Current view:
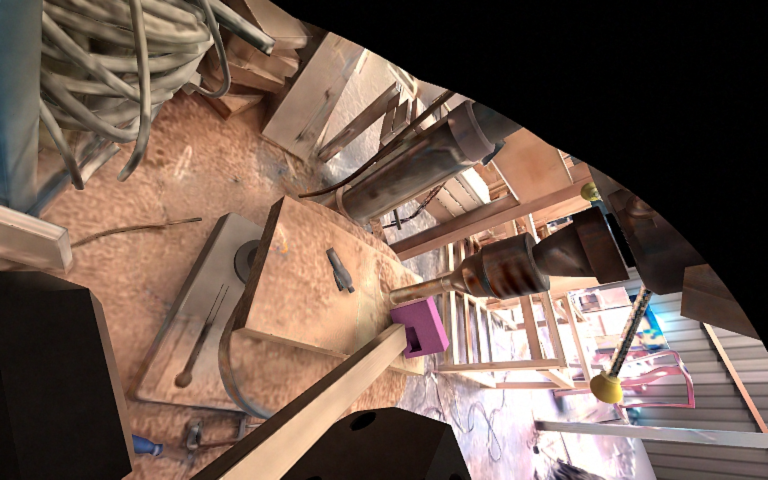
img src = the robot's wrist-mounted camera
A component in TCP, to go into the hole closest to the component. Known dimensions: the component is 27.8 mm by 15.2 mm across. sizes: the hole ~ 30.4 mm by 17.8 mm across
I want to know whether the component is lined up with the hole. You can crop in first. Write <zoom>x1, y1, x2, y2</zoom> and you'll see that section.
<zoom>350, 290, 450, 390</zoom>
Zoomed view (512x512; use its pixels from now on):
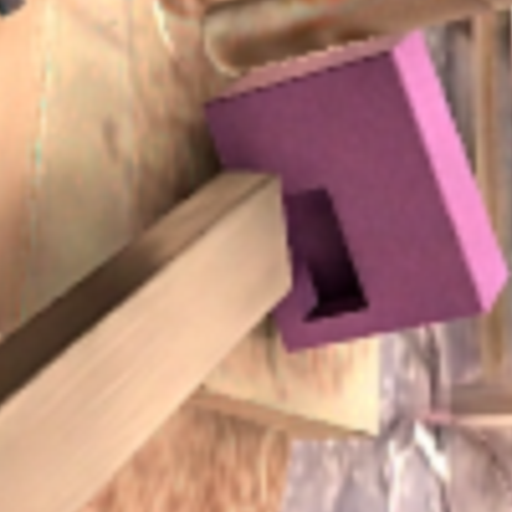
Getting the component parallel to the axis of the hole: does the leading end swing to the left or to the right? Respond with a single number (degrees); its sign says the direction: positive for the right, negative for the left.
-1
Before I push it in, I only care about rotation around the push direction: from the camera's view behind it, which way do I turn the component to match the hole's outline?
Counterclockwise
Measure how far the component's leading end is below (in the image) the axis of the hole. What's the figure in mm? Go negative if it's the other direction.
-8
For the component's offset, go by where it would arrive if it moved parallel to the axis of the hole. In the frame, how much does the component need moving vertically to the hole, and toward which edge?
8 mm, toward the bottom edge
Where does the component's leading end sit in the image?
[257, 229]
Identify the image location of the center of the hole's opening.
[315, 254]
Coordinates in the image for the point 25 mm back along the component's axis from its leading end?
[215, 266]
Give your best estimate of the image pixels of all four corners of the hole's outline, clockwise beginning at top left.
[262, 201], [326, 185], [369, 308], [304, 322]
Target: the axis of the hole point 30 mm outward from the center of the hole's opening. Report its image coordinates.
[271, 302]
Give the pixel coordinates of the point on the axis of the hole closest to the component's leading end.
[302, 268]
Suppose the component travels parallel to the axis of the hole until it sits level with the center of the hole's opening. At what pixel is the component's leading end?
[271, 215]
